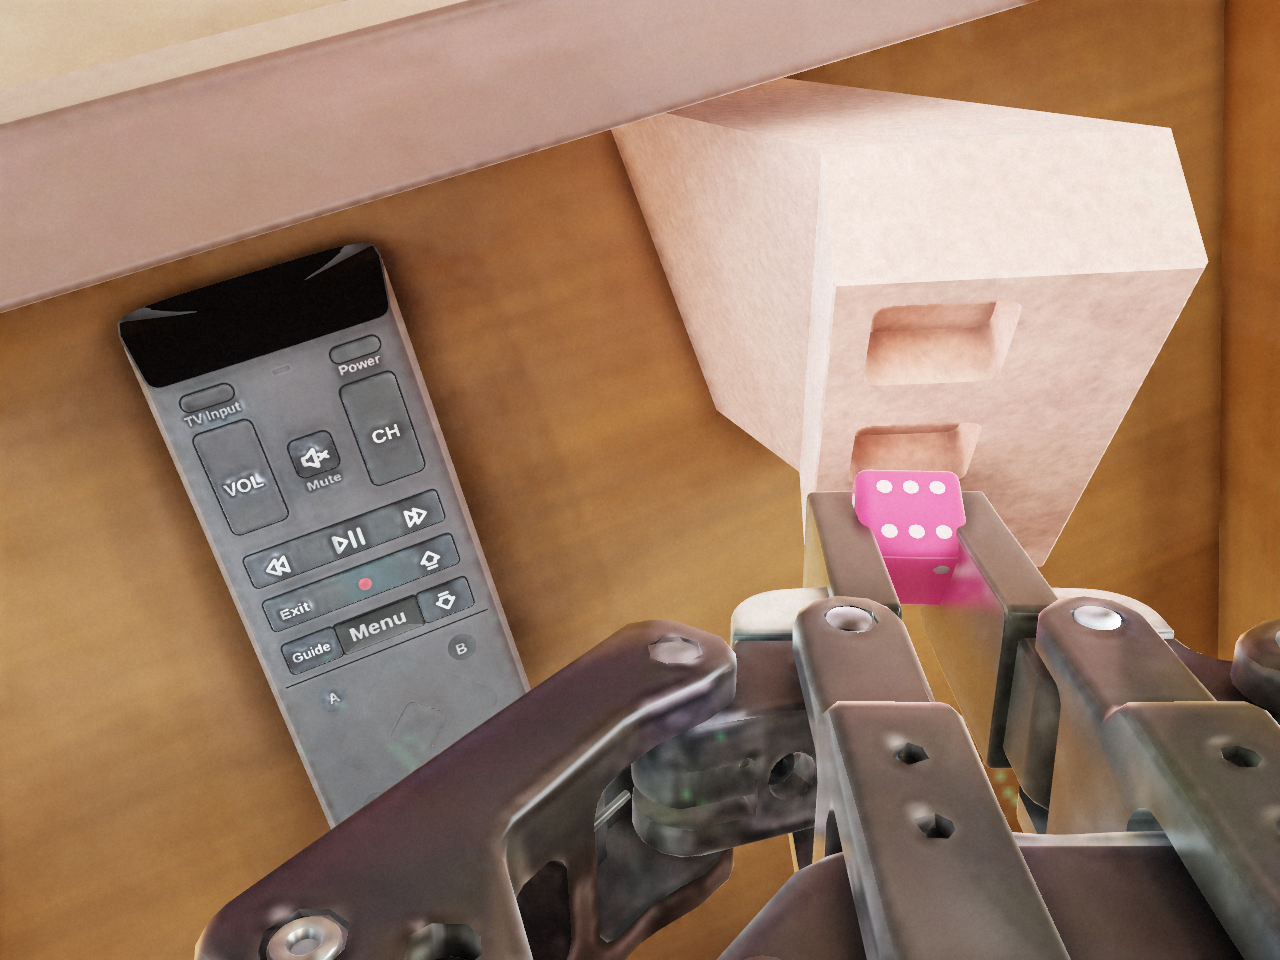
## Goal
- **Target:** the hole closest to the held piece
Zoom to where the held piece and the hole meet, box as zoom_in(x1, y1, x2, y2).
zoom_in(750, 350, 1090, 690)
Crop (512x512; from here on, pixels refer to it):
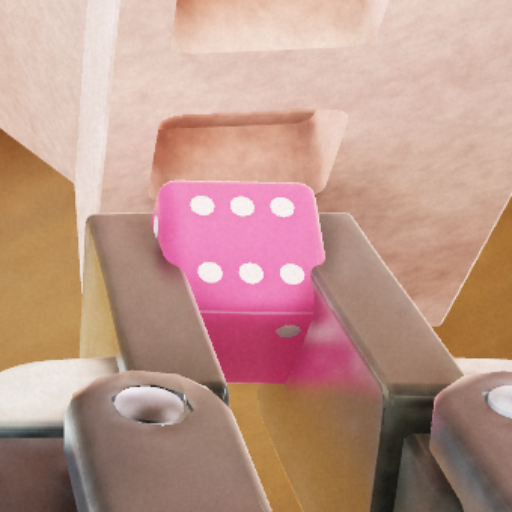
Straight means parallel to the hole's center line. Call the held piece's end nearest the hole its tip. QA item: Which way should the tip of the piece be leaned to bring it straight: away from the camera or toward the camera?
The tip should be leaned 8° toward the camera.
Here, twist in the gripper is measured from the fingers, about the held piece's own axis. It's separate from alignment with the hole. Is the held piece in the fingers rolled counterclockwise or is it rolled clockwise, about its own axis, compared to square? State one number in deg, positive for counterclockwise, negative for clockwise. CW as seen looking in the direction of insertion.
-2
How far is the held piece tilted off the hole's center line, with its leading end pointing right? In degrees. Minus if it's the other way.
-1
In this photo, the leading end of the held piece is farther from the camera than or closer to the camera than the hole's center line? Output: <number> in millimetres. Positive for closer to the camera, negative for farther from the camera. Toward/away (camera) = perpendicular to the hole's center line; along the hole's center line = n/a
3.6
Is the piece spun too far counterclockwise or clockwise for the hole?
Clockwise
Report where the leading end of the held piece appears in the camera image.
[223, 218]
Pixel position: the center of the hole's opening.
[244, 157]
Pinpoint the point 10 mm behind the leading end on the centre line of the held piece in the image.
[235, 310]
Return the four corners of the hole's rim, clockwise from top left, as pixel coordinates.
[159, 115], [352, 108], [322, 196], [146, 202]
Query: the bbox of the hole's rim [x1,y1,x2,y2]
[146, 108, 352, 202]
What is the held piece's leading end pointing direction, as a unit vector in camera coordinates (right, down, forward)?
[0.02, -0.81, 0.58]
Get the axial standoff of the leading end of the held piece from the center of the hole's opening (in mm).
8.0 mm
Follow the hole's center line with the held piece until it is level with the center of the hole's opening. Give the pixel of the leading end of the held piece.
[214, 142]
